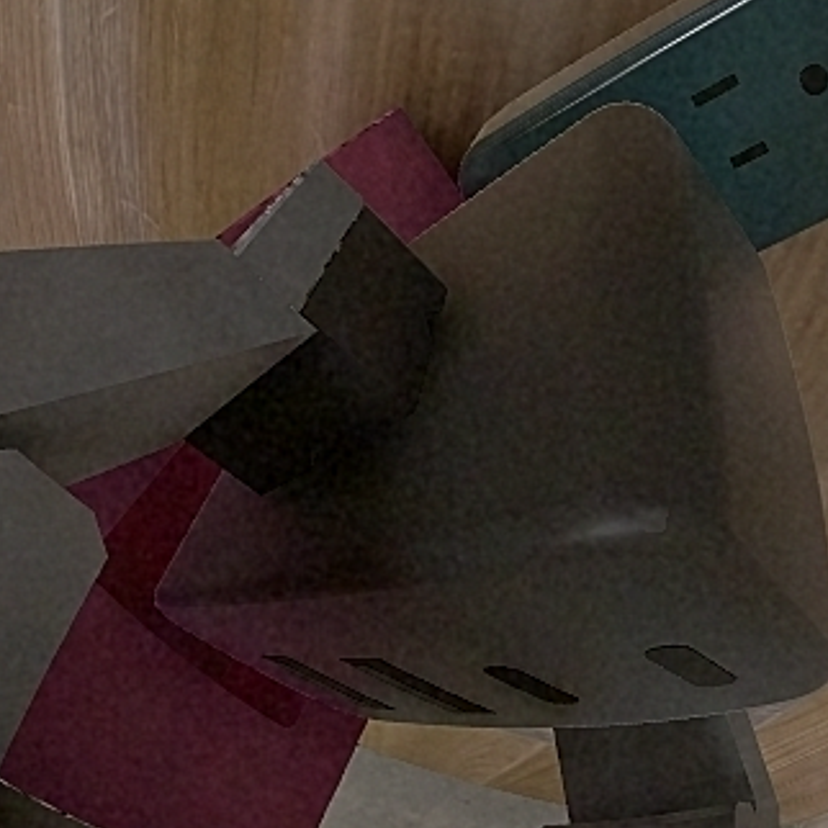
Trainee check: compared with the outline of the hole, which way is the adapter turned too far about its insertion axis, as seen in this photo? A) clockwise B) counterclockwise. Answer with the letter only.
B
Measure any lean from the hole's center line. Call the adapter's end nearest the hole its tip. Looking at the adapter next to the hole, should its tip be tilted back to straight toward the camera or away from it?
Its tip should be tilted back toward the camera.
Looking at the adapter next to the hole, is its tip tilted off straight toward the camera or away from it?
Its tip is tilted off away from the camera.
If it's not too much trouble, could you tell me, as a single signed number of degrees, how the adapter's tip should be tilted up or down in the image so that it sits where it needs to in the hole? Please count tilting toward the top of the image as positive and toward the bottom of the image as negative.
+4°
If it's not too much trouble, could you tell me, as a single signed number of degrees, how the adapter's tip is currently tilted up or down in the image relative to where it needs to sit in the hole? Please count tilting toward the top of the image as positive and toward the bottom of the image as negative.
-4°
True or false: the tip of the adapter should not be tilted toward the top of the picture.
False
